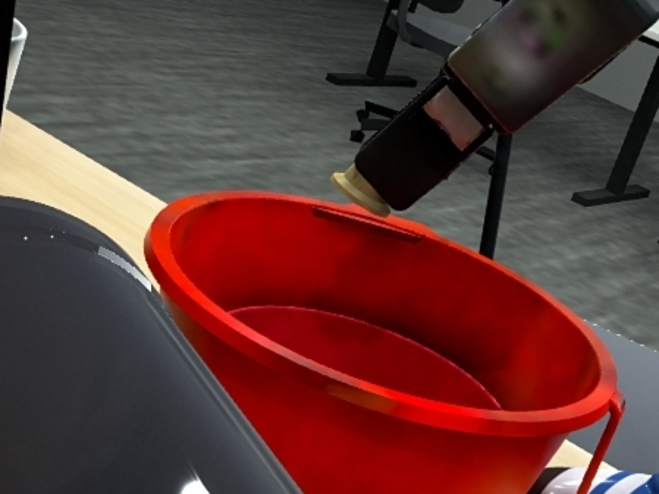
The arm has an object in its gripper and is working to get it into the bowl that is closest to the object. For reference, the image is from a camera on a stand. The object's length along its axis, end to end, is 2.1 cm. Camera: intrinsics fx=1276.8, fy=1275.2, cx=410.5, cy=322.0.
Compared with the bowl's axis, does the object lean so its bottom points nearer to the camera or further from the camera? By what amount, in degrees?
Nearer, 4.3°

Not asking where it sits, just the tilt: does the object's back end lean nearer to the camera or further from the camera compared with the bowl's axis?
Further

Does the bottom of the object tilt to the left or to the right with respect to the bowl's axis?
Left

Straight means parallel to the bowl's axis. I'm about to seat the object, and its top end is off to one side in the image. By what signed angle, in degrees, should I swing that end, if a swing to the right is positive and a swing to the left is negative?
-15.3°

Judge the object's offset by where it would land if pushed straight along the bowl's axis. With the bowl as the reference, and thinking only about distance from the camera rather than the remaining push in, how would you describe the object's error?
Further from the camera than the target

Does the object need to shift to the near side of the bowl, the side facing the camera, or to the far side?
near

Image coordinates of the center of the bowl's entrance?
(389, 292)

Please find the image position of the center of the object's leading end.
(359, 197)

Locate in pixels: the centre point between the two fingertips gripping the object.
(380, 182)

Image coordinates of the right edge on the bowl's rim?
(599, 365)

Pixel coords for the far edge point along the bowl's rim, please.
(407, 229)

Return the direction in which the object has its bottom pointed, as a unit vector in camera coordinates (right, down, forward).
[-0.56, 0.78, 0.26]

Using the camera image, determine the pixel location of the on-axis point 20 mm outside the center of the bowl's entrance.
(411, 232)

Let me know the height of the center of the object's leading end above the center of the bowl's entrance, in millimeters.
20.5 mm

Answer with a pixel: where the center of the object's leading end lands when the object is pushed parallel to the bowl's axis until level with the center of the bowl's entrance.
(339, 257)
